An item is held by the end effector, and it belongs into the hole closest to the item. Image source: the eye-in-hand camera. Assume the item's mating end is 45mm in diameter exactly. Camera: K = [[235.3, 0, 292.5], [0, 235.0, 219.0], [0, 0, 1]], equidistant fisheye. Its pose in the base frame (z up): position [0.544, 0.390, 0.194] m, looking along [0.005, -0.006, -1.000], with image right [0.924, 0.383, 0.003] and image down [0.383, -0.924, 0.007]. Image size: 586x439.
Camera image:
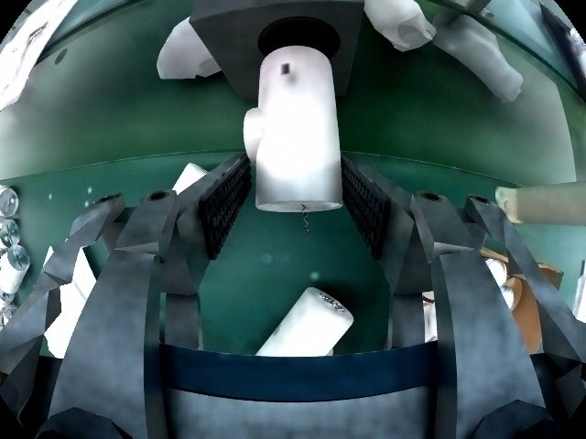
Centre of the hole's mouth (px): (299, 44)
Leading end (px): (295, 67)
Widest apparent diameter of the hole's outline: 71 px
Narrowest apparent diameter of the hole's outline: 44 px
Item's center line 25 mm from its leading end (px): (296, 97)
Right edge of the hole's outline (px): (334, 45)
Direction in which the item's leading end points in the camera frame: [-0.02, -1.00, 0.08]
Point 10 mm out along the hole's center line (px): (299, 55)
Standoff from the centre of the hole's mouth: 15 mm
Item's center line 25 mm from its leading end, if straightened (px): (296, 98)
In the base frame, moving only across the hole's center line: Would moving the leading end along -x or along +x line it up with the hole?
+x
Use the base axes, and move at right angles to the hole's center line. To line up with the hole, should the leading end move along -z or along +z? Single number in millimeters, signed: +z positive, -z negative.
7
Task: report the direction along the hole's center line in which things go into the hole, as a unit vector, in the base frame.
[-0.39, 0.92, 0.00]
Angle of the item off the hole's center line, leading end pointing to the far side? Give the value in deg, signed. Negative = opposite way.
5
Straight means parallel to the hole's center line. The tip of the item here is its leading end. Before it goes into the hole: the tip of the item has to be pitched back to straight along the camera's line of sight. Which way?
Toward the lens
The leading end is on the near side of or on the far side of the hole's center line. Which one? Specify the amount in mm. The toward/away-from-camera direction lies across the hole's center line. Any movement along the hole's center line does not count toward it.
7 mm to the far side
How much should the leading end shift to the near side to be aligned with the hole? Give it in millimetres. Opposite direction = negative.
7
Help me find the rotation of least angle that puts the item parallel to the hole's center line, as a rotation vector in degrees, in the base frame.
[5, 2, -1]
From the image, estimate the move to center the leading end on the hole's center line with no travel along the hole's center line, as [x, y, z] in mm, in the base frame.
[2.1, 0.9, 6.8]
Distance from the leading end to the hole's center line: 7 mm
